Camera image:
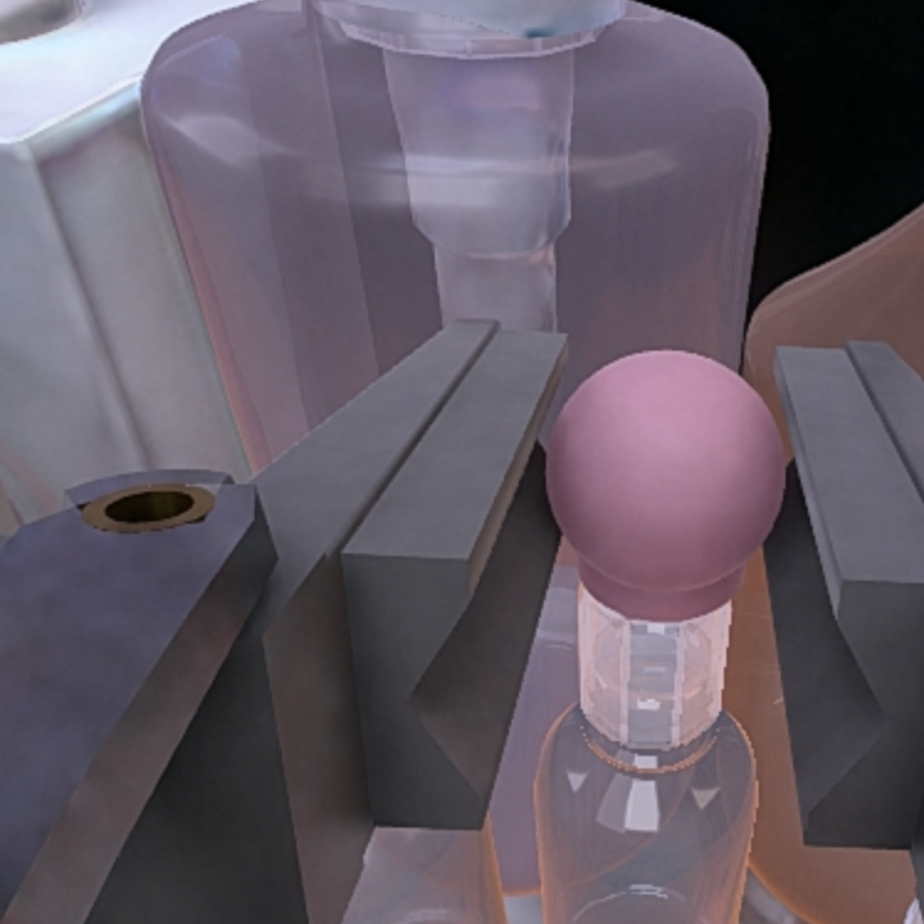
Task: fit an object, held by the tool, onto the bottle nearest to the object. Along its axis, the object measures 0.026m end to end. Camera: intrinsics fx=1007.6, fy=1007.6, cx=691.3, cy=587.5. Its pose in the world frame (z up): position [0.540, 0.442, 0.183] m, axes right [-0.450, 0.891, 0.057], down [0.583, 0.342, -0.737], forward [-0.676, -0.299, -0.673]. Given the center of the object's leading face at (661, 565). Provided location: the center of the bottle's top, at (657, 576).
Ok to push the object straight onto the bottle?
Yes. It's lined up and straight, so guide it straight on.
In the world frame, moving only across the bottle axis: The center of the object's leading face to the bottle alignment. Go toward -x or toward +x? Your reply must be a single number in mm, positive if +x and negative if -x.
+0.3
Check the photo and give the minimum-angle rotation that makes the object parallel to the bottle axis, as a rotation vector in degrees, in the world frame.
[0, 0, 0]
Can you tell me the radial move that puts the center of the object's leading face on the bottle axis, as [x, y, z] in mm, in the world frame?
[0.3, -0.3, 0.0]
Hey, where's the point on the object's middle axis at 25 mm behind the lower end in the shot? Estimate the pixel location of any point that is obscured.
(671, 373)
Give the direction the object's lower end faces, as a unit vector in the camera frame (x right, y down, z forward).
[-0.06, 0.74, 0.67]
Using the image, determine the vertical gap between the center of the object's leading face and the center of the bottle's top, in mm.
1.7 mm
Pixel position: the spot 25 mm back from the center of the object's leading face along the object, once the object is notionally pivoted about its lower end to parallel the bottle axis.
(670, 373)
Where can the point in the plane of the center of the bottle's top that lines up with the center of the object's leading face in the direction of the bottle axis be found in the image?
(660, 576)
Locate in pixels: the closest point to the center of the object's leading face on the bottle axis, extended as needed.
(657, 565)
